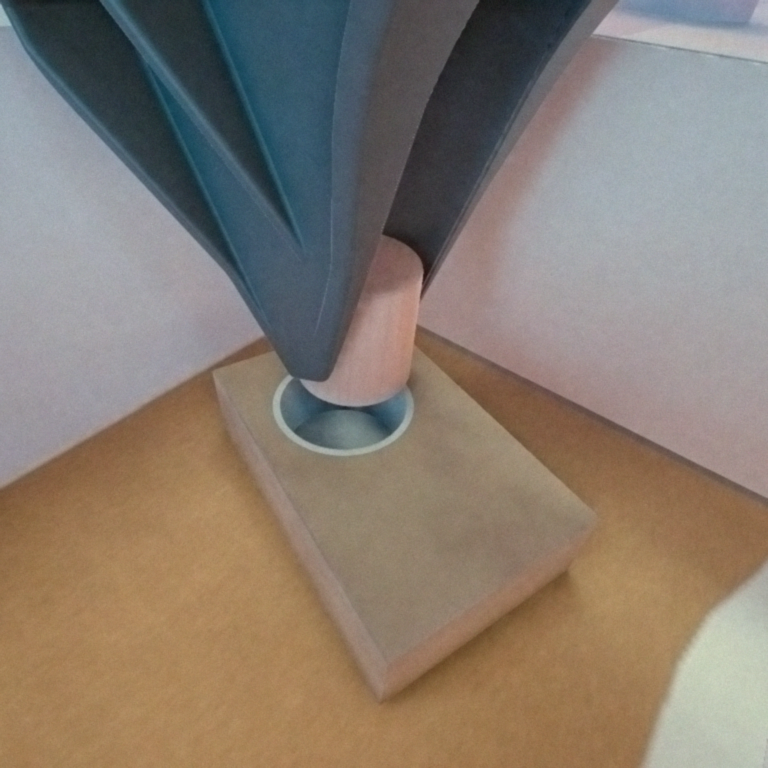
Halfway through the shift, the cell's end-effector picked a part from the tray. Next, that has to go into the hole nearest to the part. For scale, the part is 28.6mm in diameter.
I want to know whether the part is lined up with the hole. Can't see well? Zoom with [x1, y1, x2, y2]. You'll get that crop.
[250, 270, 480, 500]
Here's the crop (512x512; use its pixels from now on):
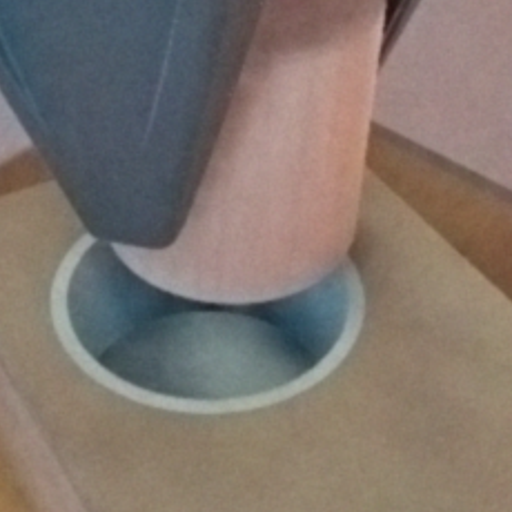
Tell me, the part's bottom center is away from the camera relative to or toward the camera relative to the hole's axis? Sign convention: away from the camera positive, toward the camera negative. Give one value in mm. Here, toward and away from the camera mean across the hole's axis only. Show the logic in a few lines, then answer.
Bottom at (231, 214), hole at (209, 292)
Gap along the axis ≈ 1.4 mm
Pushed straight in, it lands at (230, 224)
Its miss has a component of 68.3 px away from the camera
Scale that way ≈ 6.04 px/mm
Offset = 68.3 / 6.04 = 11.3 mm
Answer: +11.3
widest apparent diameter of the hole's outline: 282 px
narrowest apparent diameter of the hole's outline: 197 px
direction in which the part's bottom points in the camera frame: [-0.07, 0.73, 0.68]
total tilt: 1 deg
